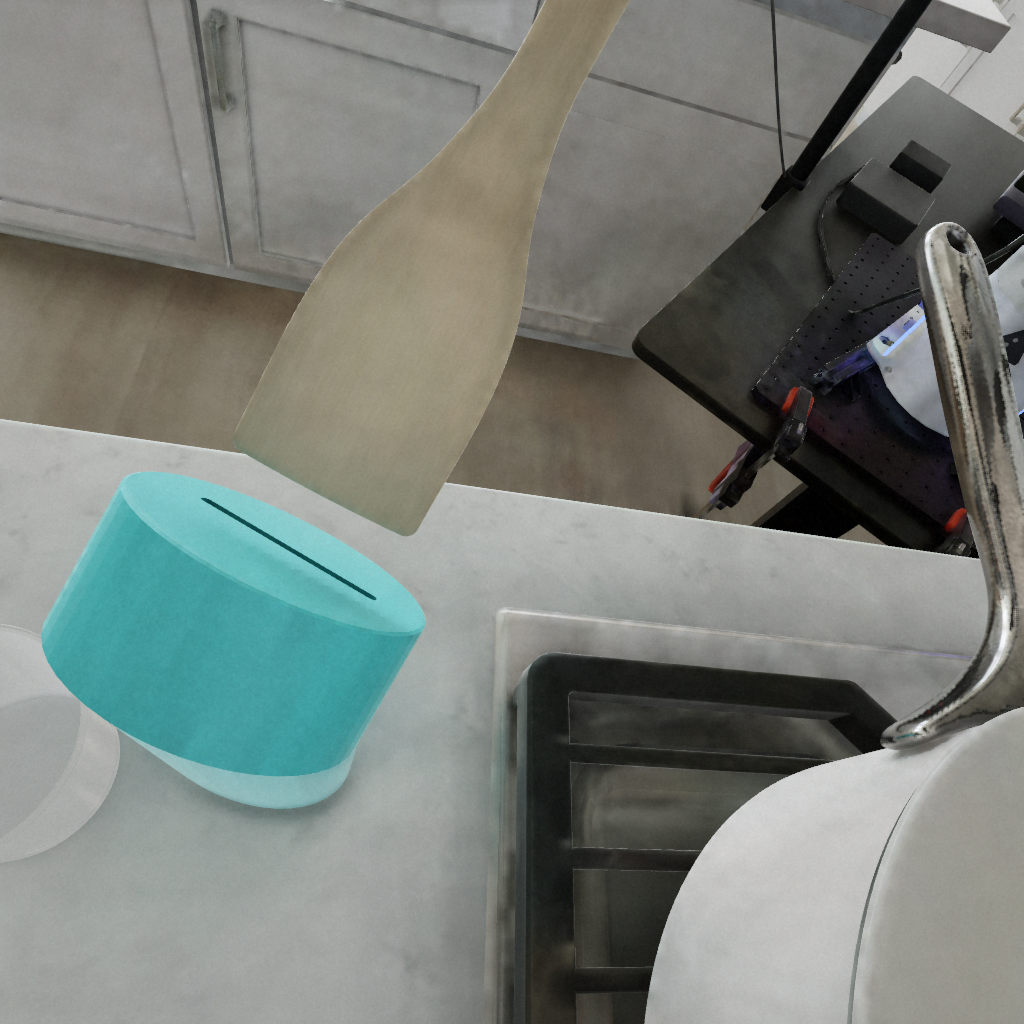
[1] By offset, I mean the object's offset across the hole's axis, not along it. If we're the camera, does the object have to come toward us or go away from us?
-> away from us

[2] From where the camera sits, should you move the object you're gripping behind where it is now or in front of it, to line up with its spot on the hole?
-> Behind

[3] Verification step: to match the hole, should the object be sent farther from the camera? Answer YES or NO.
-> YES
